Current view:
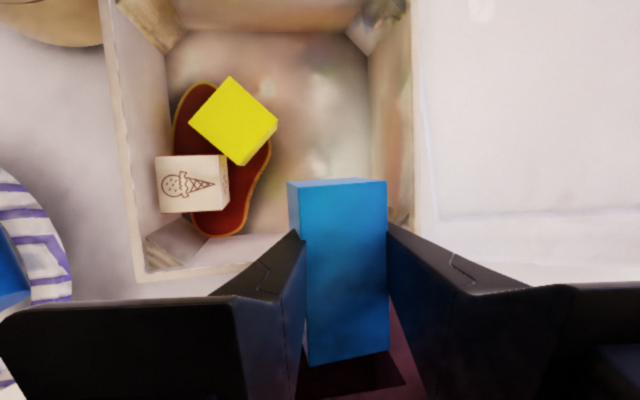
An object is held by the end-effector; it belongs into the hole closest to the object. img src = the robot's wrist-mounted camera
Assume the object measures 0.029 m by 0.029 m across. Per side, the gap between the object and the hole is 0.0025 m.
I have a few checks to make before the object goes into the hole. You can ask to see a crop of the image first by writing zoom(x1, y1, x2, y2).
zoom(200, 110, 490, 400)
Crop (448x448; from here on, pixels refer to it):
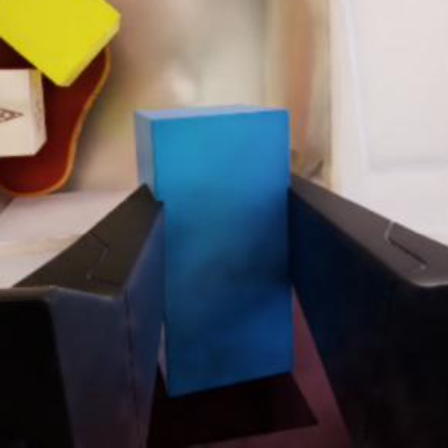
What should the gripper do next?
Twist the object 7° clockwise, as seen from its rear end. Shift the object 11.4 mm to the near side. Then push it straight in.
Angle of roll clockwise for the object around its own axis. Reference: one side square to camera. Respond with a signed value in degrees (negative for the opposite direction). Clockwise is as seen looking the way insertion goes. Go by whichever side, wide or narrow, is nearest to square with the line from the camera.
-16
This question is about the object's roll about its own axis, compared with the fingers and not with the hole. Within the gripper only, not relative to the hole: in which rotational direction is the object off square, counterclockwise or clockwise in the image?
Counterclockwise
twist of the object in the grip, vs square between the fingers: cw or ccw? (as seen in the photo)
ccw
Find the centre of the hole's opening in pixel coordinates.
x=215, y=379
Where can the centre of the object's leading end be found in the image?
x=214, y=346
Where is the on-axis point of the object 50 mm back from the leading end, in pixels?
x=204, y=148
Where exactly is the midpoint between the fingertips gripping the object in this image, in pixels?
x=215, y=194
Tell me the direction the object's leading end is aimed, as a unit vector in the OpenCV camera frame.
[0.05, 0.99, 0.13]
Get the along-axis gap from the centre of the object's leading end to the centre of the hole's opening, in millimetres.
0.6 mm
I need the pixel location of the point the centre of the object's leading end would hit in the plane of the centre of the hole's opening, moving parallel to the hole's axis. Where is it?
x=214, y=348
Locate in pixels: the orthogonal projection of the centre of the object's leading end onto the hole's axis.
x=215, y=376
